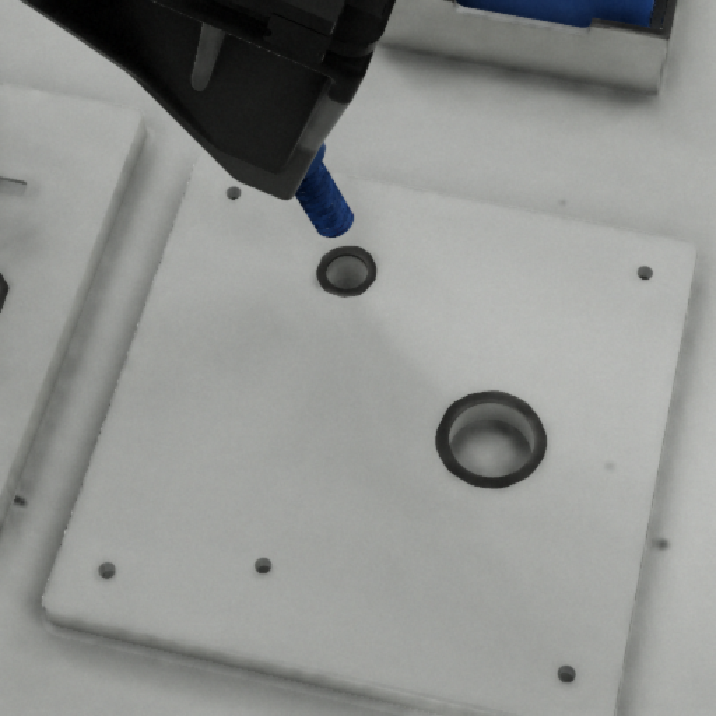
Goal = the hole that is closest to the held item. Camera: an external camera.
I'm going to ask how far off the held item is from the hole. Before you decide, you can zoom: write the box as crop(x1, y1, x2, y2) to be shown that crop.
crop(240, 150, 400, 310)
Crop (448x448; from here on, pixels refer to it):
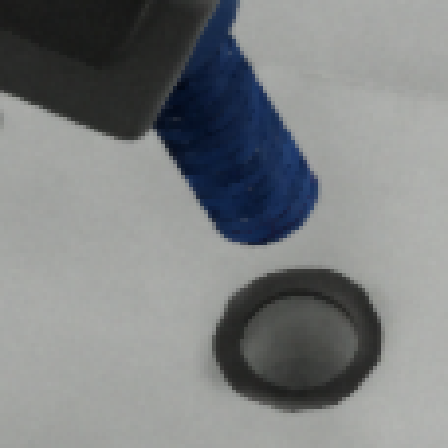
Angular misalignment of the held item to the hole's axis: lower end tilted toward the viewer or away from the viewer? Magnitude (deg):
8° toward
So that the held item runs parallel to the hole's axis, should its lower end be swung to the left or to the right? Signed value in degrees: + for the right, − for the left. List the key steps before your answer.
Lower end at (267, 204)
10 mm back along its center line: (210, 121)
If it were straight, that would be at (263, 127)
The difference has a component of 52.4 px to the left
At about 14.19 px/mm, that's 52.4 / 14.19 = 3.7 mm
Its upper end leans asin(3.7 / 10) = 22° that way, so its lower end points to the right
Final answer: -22
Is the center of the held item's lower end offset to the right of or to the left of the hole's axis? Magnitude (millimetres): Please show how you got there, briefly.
Lower end at (267, 204), hole at (298, 338)
Gap along the axis ≈ 18.2 mm
Pushed straight in, it lands at (275, 337)
Its miss has a component of 23.6 px to the left
Scale that way ≈ 13.28 px/mm
Offset = 23.6 / 13.28 = 1.8 mm
Final answer: 1.8 mm left
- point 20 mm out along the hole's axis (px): (291, 193)
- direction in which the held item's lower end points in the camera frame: [0.39, 0.54, 0.75]
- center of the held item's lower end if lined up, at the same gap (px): (292, 206)
